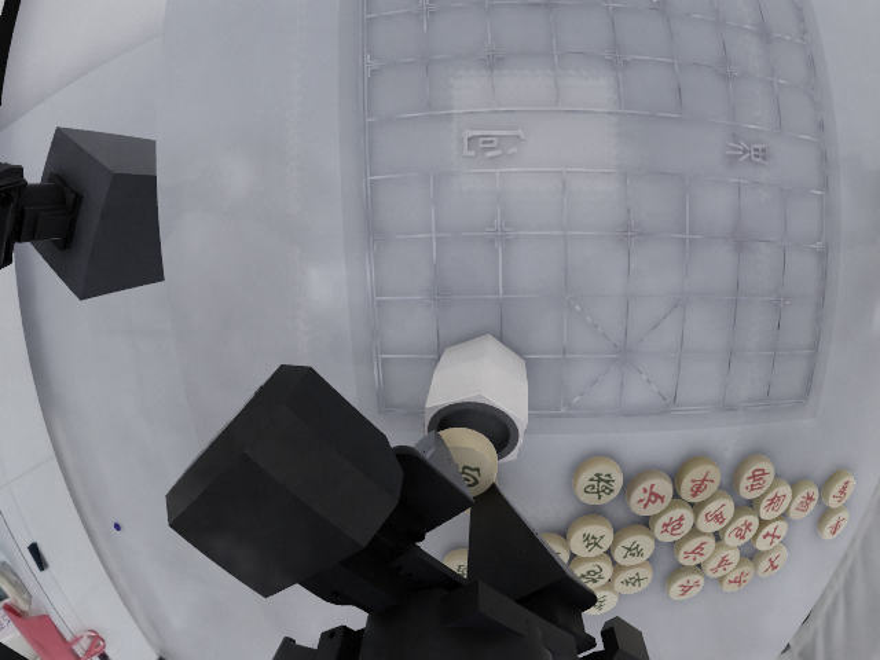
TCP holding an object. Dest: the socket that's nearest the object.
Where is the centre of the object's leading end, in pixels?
(459, 455)
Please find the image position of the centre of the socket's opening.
(472, 435)
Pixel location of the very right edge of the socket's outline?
(509, 440)
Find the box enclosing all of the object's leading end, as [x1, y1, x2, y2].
[423, 426, 496, 481]
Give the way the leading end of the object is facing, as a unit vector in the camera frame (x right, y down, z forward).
[0.10, -0.39, 0.91]
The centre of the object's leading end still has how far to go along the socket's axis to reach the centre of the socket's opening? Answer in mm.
16.4 mm
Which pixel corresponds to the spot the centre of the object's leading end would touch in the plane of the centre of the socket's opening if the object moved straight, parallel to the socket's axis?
(463, 430)
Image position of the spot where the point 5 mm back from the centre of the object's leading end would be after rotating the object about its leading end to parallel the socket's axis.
(458, 463)
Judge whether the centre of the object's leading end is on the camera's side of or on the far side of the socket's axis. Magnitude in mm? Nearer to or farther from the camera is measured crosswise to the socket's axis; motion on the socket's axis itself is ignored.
2.3 mm to the camera's side
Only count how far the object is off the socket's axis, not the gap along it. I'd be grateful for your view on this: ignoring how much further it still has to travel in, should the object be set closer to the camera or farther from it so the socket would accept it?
farther
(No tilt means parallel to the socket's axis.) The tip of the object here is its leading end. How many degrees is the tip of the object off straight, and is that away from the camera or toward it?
10°, away from the camera
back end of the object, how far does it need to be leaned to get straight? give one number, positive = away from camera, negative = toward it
+10°
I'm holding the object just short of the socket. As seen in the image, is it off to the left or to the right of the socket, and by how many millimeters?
To the left, 5.0 mm
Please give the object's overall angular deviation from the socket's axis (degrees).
10
